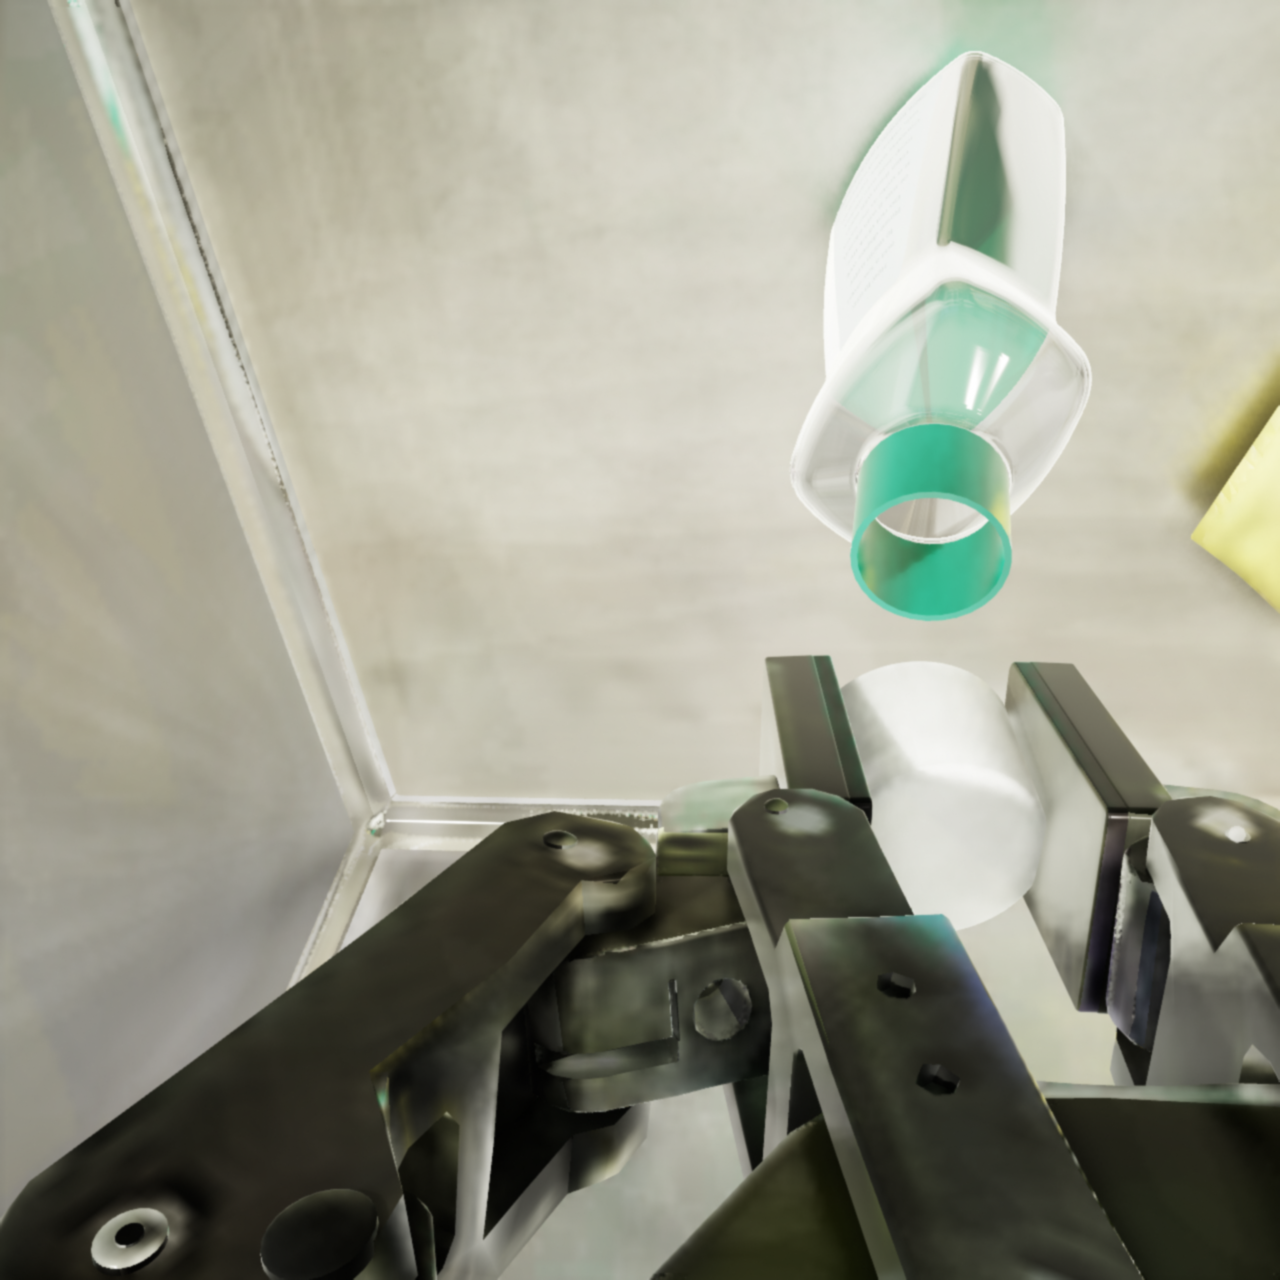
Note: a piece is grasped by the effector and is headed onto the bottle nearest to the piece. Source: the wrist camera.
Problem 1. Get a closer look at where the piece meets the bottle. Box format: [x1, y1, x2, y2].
[540, 290, 1190, 940]
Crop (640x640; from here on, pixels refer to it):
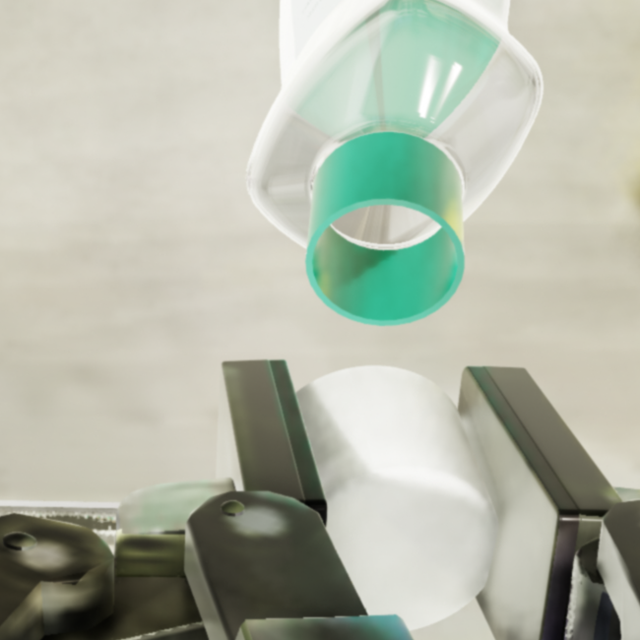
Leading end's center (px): [362, 448]
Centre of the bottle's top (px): [384, 264]
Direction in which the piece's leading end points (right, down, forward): [-0.02, -0.54, 0.84]
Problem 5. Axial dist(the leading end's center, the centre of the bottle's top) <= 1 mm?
No
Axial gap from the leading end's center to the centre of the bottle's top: 32.1 mm
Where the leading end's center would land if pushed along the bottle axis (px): [370, 280]
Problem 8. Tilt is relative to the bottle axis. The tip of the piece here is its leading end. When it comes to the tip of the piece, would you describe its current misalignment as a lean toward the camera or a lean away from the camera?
Away
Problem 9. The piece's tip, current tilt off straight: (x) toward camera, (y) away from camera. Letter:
y
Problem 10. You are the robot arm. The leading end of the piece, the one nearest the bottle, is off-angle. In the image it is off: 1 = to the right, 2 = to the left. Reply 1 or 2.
2
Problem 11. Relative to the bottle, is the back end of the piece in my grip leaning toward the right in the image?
Yes
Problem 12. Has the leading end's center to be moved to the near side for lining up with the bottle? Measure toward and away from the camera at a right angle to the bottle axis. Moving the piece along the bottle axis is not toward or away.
Yes
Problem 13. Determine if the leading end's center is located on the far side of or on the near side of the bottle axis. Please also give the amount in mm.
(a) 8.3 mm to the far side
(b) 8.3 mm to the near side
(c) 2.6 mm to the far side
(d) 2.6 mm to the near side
c
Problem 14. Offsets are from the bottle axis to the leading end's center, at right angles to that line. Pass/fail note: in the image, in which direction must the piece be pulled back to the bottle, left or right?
Right
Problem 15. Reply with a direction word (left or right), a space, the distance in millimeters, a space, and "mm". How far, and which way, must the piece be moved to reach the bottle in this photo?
right 1.7 mm
